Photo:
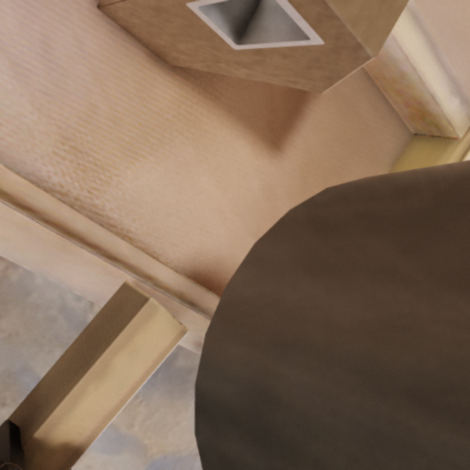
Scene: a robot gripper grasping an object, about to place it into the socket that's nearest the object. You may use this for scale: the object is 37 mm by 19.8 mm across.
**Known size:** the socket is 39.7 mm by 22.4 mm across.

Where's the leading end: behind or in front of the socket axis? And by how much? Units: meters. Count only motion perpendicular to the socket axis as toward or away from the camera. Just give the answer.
Behind, 0.003 m

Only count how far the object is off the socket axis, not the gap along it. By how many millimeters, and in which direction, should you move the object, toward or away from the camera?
3 mm toward the camera

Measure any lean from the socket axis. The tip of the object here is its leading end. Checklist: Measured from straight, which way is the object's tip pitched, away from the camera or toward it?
The tip is pitched 9° away from the camera.

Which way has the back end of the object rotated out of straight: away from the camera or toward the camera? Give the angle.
Toward the camera, 9°

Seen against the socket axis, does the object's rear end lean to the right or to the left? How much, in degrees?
Left, 12°

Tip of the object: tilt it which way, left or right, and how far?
12° to the left

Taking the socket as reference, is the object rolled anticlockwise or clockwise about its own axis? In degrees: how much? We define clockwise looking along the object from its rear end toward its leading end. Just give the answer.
Anticlockwise, 16°

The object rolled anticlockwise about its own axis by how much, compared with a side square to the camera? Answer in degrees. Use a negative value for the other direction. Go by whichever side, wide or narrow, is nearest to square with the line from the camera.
-21
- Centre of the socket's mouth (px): [250, 22]
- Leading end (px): [155, 303]
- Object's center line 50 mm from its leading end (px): [71, 401]
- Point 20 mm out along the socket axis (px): [221, 79]
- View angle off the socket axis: 68°
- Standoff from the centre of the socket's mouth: 0.100 m
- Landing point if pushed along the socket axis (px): [293, 51]
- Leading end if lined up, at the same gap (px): [114, 282]
